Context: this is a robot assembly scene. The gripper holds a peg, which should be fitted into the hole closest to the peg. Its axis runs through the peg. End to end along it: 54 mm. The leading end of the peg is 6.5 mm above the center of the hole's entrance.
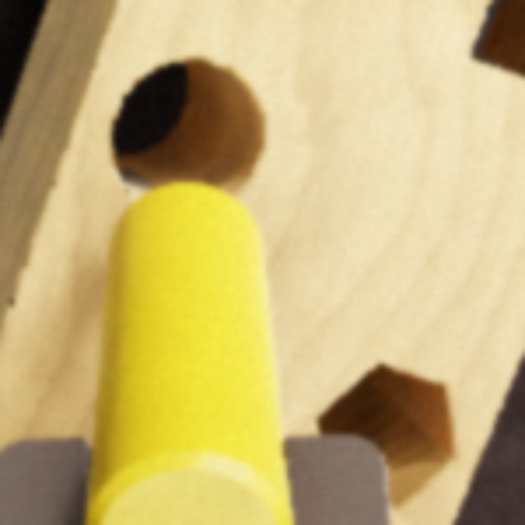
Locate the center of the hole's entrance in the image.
x=188, y=138

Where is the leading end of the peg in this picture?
x=186, y=250

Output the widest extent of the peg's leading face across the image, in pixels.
154 px

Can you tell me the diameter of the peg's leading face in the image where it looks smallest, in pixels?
140 px

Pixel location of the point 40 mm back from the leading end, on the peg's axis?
x=188, y=452

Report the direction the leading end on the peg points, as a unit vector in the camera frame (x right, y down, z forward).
[0.03, -0.43, 0.90]

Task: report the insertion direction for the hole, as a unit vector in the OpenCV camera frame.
[-0.23, -0.28, 0.93]

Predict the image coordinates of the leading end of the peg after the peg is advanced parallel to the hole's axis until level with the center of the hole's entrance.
x=169, y=234

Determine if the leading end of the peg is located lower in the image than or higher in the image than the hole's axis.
lower

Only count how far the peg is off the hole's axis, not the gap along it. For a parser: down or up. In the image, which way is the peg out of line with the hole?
down

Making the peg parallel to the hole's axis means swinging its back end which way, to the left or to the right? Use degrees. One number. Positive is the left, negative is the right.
-15

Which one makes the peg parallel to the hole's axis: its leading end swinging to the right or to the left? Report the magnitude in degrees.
left, 15°

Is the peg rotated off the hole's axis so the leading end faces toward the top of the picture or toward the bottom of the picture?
up

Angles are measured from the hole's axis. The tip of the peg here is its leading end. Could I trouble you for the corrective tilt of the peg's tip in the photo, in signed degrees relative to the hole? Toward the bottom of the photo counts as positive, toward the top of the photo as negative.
+9°

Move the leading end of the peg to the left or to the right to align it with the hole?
right

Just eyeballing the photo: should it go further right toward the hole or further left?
It should go further right.
